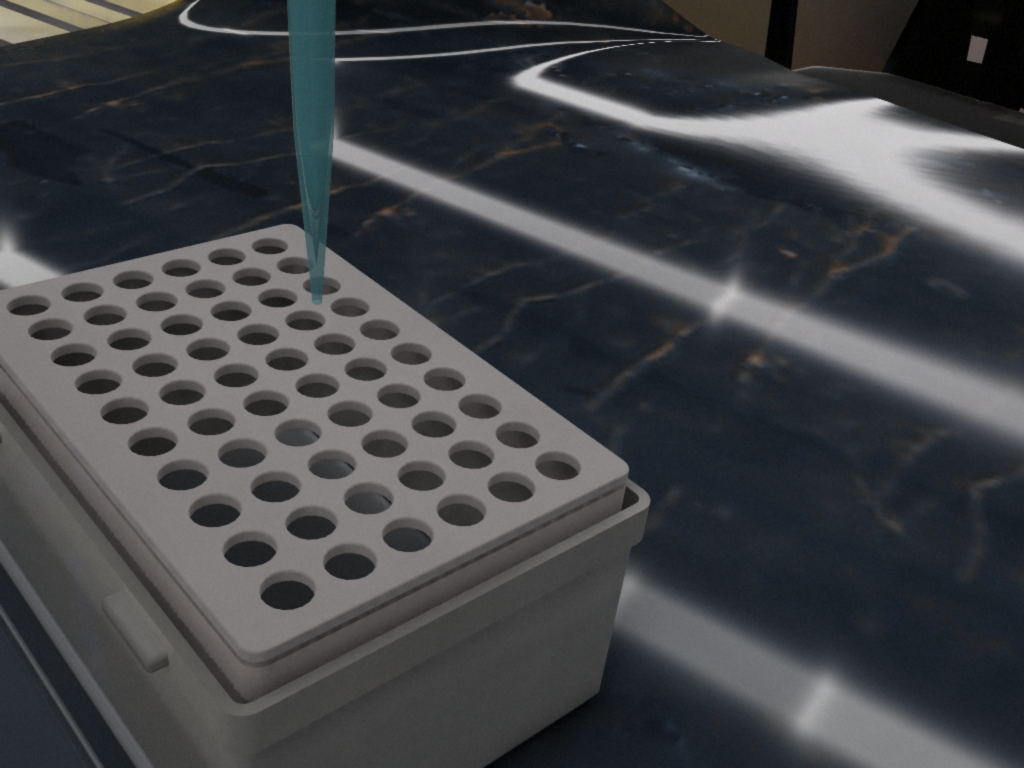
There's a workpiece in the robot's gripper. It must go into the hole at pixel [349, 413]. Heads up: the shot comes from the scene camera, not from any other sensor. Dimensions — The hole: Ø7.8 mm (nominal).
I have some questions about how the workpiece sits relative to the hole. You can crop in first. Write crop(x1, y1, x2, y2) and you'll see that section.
crop(100, 110, 500, 510)
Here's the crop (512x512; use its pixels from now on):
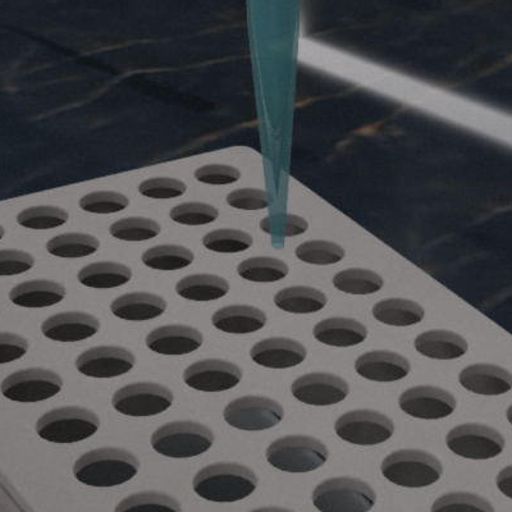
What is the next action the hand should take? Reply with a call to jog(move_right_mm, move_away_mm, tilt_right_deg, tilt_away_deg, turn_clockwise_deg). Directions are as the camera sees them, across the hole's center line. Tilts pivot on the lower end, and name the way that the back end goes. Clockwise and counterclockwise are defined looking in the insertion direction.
jog(6.0, -4.5, 1, 2, 0)
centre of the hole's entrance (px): (319, 388)
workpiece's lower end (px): (277, 246)
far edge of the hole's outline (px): (319, 372)
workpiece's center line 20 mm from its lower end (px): (275, 108)
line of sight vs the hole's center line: 55 degrees
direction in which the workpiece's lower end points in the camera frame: [-0.09, 0.81, 0.58]
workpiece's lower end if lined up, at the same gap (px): (323, 264)
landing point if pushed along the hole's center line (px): (276, 369)
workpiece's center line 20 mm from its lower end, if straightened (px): (279, 105)
